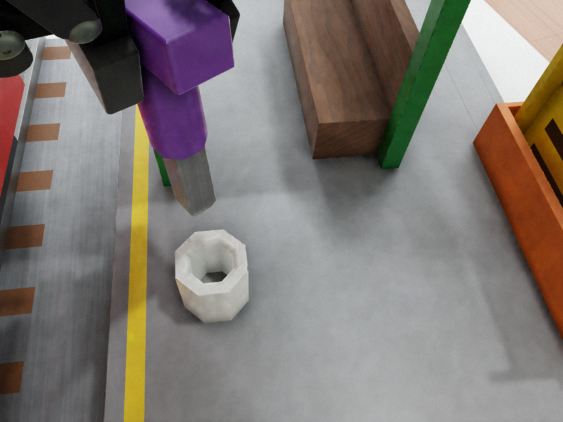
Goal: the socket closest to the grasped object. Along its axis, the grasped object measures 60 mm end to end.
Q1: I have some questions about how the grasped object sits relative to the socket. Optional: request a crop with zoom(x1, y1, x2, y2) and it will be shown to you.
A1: zoom(100, 90, 310, 300)
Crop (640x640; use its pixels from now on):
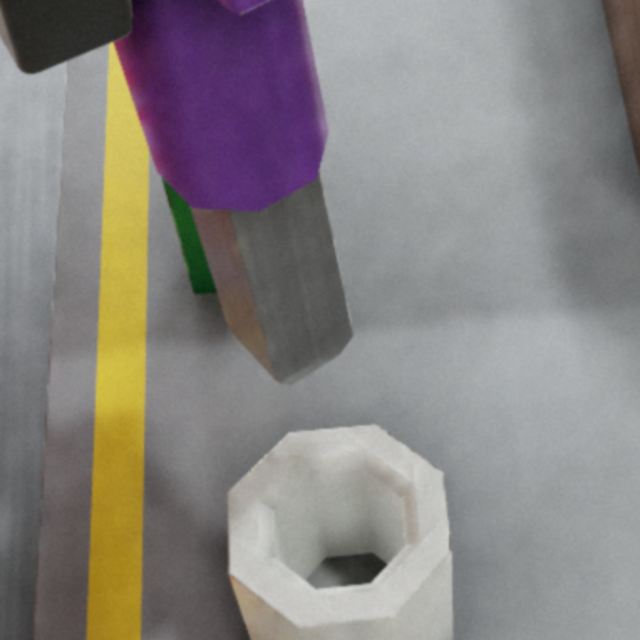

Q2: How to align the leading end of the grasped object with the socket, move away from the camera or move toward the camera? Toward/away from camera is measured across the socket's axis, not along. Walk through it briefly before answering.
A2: Bottom at (296, 352), socket at (338, 521)
Gap along the axis ≈ 24.4 mm
Pushed straight in, it lands at (320, 482)
Its miss has a component of 41.8 px away from the camera
Scale that way ≈ 8.73 px/mm
Offset = 41.8 / 8.73 = 4.8 mm
=> Toward

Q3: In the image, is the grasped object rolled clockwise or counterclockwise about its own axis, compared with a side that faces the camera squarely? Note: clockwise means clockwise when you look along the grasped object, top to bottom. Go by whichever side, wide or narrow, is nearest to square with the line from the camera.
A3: Counterclockwise

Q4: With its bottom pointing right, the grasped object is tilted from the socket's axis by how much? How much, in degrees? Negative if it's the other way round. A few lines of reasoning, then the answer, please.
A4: Bottom at (296, 352)
30 mm back along its center line: (228, 93)
If it were straight, that would be at (254, 120)
The difference has a component of 21.8 px left
At about 14.35 px/mm, that's 21.8 / 14.35 = 1.5 mm
Its top leans asin(1.5 / 30) = 3° that way, so its bottom points right
=> 3

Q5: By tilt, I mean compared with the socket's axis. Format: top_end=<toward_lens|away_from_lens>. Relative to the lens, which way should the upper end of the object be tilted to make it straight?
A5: top_end=toward_lens

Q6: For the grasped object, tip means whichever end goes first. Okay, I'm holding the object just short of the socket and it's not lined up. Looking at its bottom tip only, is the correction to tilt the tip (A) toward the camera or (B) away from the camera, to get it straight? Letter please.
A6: B

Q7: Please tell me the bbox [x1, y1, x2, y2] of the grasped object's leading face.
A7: [243, 310, 350, 396]

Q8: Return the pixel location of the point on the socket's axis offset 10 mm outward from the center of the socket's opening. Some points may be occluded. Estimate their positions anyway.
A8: (330, 474)

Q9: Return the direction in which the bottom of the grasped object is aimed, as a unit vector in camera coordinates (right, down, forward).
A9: [0.02, 0.61, 0.79]

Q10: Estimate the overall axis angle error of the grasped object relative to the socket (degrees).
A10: 7°
